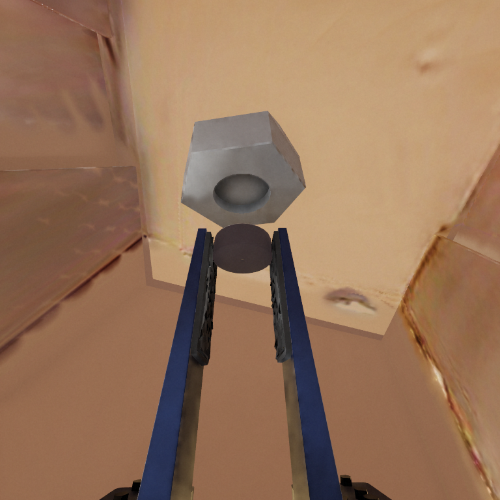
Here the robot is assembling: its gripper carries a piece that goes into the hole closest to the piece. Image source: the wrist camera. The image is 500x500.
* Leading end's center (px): [242, 241]
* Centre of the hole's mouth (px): [242, 195]
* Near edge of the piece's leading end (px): [242, 222]
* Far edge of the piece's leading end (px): [243, 256]
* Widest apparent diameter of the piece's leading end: 56 px
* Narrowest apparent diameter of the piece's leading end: 34 px
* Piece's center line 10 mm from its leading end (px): [242, 258]
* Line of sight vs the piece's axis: 54°
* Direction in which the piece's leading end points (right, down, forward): [-0.01, -0.83, 0.56]
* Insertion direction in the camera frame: [-0.05, -0.89, 0.46]
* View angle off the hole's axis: 49°
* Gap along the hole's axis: 29.7 mm
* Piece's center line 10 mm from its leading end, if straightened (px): [243, 259]
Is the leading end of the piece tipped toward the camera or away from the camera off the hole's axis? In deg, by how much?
Away, 7°
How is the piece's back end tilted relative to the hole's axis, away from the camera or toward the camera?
Toward
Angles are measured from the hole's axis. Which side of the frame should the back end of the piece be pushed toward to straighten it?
Right
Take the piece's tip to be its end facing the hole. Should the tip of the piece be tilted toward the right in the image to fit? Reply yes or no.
no
